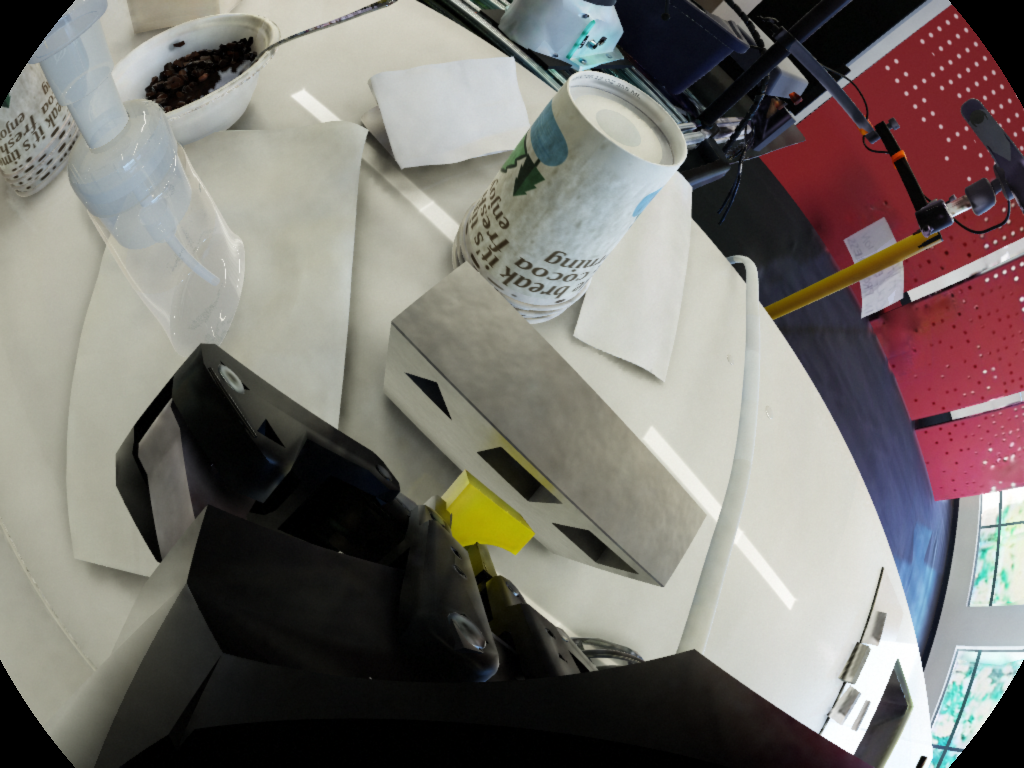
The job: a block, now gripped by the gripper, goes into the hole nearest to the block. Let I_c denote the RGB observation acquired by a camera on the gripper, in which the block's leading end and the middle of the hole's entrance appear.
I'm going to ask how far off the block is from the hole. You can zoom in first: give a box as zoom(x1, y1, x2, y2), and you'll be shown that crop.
zoom(450, 400, 620, 570)
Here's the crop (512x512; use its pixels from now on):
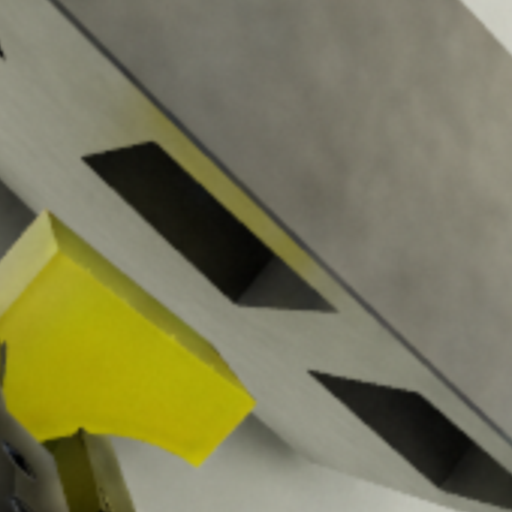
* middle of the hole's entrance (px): (200, 231)
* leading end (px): (145, 296)
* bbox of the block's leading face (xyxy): [49, 201, 260, 405]
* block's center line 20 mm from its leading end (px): (41, 413)
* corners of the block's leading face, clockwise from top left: (49, 201), (213, 335), (260, 405), (58, 244)
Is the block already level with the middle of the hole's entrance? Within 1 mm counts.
no
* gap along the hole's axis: 10 mm
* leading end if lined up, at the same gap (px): (146, 293)
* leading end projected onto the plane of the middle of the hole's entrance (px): (198, 234)
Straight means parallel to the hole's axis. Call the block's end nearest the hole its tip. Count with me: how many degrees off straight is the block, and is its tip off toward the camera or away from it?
16 degrees, toward the camera.
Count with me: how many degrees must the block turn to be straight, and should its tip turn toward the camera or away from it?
16 degrees, away from the camera.
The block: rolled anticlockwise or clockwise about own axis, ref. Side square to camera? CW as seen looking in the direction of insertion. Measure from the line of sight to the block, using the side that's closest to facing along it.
clockwise
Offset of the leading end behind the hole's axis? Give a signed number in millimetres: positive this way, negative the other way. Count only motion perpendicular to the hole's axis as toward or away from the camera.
2
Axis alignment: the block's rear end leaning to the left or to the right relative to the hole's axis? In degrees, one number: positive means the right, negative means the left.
0
